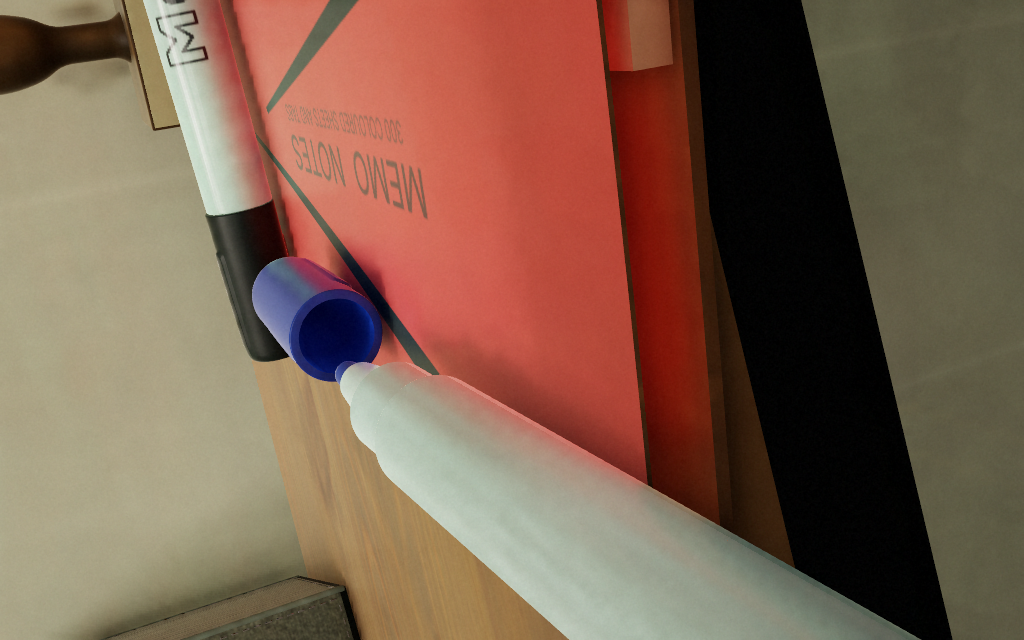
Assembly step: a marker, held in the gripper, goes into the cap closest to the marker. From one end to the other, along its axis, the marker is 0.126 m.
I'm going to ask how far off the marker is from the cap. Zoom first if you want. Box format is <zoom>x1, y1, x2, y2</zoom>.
<zoom>250, 240, 480, 470</zoom>
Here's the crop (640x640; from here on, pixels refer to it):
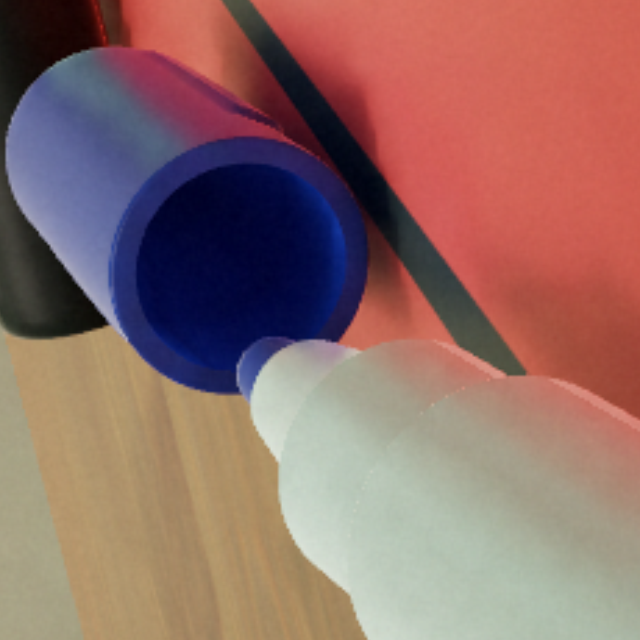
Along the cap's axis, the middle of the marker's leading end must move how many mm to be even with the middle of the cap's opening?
16 mm
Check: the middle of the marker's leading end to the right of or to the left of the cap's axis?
Left
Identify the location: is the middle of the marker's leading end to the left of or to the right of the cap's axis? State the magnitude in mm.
Left, 3 mm
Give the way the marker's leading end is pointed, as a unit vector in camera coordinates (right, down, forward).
[-0.49, -0.20, 0.85]
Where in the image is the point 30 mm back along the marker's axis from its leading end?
(513, 544)
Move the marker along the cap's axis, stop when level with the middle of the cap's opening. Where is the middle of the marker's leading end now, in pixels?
(190, 293)
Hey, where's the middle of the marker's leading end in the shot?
(266, 368)
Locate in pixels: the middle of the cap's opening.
(242, 268)
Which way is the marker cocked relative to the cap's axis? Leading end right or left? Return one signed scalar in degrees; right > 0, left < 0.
-5
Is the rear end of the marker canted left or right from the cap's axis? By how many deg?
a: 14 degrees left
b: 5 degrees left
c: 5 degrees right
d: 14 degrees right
c
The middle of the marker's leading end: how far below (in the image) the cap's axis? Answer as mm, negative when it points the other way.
1
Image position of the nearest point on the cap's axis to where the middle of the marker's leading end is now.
(322, 340)
